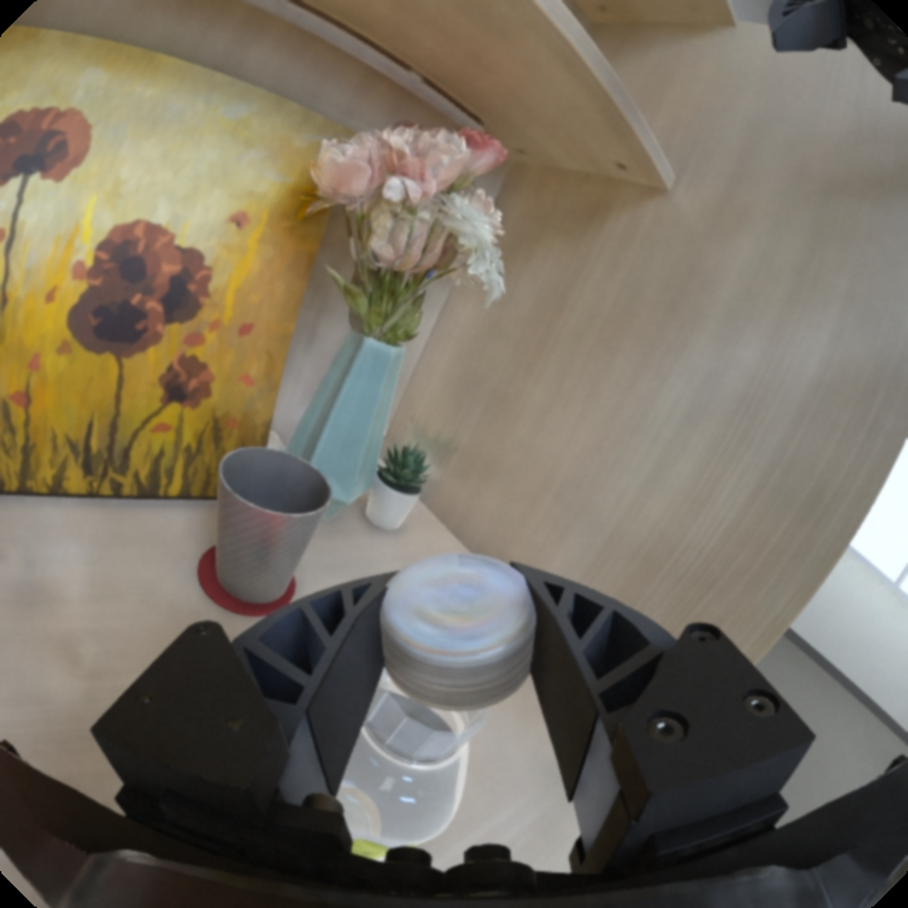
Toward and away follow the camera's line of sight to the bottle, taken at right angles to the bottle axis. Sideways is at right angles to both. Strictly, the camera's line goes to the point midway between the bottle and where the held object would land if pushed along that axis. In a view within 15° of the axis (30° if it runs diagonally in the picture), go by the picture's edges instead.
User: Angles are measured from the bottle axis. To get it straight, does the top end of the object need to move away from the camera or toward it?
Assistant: Away
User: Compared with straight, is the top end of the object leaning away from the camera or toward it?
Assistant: Toward
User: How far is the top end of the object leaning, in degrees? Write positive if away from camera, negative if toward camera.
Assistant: -13.3°
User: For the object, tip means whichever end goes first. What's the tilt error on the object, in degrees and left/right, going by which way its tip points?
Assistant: 21.4° right
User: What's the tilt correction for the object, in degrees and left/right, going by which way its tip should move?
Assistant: 21.4° left
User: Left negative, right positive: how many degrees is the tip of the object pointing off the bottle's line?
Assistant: 21.4°
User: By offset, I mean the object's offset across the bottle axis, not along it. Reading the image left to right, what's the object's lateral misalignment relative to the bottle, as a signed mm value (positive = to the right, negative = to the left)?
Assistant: -1 mm
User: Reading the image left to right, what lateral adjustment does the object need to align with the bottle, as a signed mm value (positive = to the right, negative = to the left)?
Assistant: +1 mm
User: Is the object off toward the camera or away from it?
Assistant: away
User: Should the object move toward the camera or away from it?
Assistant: toward
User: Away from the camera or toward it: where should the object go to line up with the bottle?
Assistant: Toward it
